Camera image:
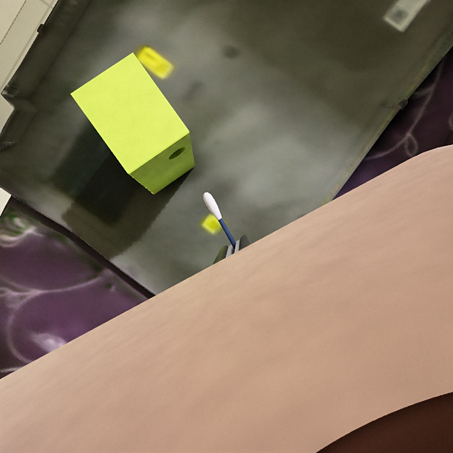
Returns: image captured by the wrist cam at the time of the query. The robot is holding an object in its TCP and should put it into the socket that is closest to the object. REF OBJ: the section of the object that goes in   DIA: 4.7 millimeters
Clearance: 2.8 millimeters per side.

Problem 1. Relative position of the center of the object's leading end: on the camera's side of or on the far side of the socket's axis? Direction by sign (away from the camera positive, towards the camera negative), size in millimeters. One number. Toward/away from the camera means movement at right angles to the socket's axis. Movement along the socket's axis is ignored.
2
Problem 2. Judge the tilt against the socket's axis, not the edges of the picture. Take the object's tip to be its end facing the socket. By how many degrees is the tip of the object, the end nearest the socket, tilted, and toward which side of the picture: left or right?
6° to the right
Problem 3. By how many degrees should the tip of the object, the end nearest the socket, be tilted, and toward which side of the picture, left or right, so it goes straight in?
6° to the left
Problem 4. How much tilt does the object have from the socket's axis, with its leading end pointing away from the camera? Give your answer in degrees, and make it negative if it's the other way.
-6
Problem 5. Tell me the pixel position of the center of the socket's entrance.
(177, 153)
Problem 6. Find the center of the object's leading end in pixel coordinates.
(204, 192)
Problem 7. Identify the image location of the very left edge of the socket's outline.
(168, 159)
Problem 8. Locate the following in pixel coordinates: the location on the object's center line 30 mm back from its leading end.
(234, 244)
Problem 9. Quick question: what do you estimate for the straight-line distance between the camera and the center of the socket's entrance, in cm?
17.7 cm
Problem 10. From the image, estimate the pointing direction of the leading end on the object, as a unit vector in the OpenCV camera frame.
[-0.49, -0.87, -0.11]
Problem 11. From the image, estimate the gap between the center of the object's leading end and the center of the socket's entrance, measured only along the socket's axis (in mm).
23 mm
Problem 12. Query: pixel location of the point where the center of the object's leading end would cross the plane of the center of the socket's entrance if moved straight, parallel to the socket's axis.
(177, 154)
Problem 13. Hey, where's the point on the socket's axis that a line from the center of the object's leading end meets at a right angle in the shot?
(204, 192)
